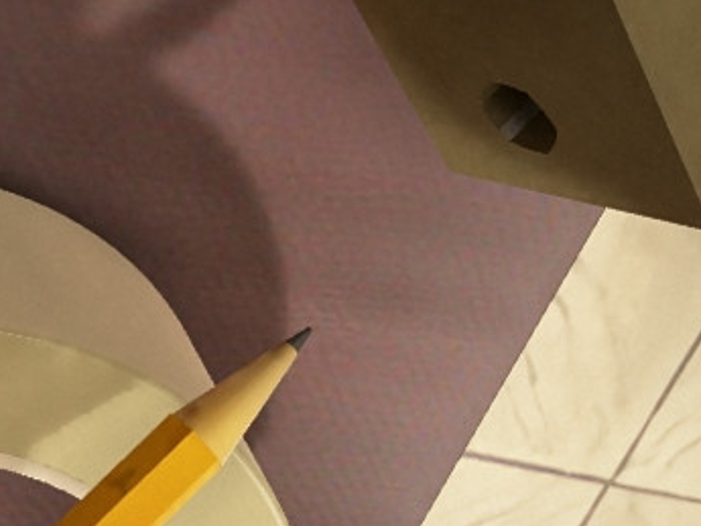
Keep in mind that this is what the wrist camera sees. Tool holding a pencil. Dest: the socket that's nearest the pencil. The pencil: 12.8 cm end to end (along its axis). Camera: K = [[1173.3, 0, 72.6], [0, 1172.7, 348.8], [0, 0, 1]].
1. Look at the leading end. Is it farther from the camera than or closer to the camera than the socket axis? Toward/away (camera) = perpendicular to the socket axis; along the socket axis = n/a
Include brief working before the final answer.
Leading end at (310, 328), socket at (517, 118)
Gap along the axis ≈ 34.8 mm
Pushed straight in, it lands at (530, 104)
Its miss has a component of 18.9 px closer to the camera
Scale that way ≈ 4.66 px/mm
Offset = 18.9 / 4.66 = 4.1 mm
=> closer

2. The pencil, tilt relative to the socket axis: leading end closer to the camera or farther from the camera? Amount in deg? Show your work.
Leading end at (310, 328)
20 mm back along its center line: (175, 460)
If it were straight, that would be at (178, 463)
The difference has a component of 0.2 px closer to the camera
At about 0.95 px/mm, that's 0.2 / 0.95 = 0.2 mm
Its tail end leans asin(0.2 / 20) = 1° that way, so its leading end points farther from the camera
=> farther, 1 degree

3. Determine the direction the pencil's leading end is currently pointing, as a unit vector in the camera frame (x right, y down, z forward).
[0.72, -0.68, 0.11]

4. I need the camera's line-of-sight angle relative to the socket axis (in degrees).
62 degrees
